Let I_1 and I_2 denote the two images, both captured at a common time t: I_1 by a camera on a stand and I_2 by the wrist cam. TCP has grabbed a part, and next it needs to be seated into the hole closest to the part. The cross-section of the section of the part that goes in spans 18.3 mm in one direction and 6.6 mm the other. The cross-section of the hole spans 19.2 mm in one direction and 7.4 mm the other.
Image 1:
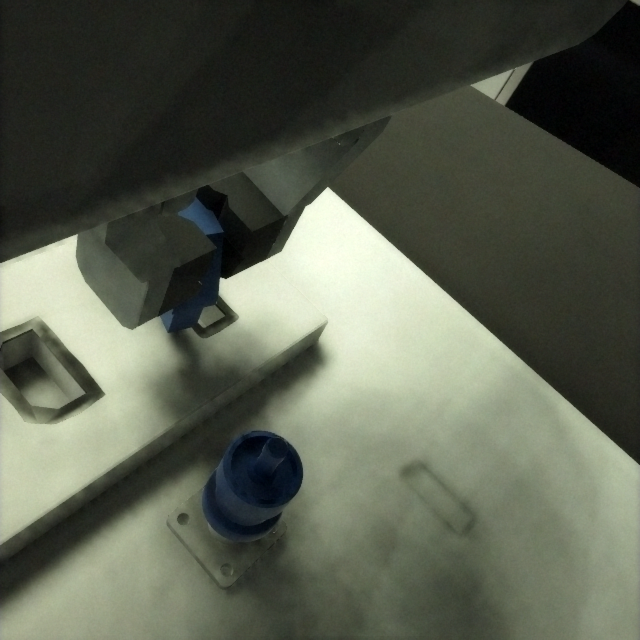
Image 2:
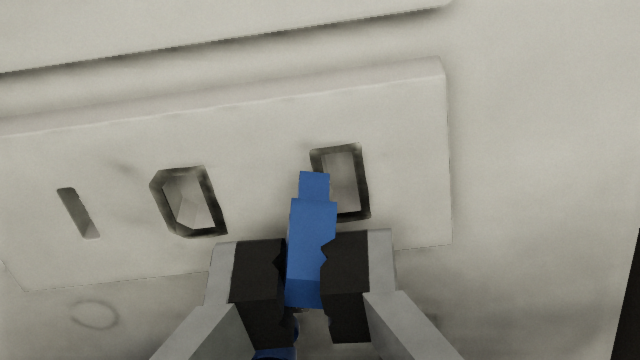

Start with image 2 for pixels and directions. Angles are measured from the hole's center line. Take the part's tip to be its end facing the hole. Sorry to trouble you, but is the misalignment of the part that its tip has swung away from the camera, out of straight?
No
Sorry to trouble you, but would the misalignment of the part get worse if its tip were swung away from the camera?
No
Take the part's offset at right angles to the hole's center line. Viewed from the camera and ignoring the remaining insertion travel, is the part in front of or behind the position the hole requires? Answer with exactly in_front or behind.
behind
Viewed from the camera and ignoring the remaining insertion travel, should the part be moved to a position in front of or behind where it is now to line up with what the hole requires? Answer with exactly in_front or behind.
in_front
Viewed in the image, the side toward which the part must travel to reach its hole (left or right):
Right
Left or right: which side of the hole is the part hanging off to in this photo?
left
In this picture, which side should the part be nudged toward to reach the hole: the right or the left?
It should be nudged toward the right.
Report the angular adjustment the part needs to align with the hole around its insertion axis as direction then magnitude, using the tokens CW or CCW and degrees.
CCW 16
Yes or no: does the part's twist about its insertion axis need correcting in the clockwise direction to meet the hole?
No
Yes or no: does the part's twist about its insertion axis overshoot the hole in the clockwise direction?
Yes
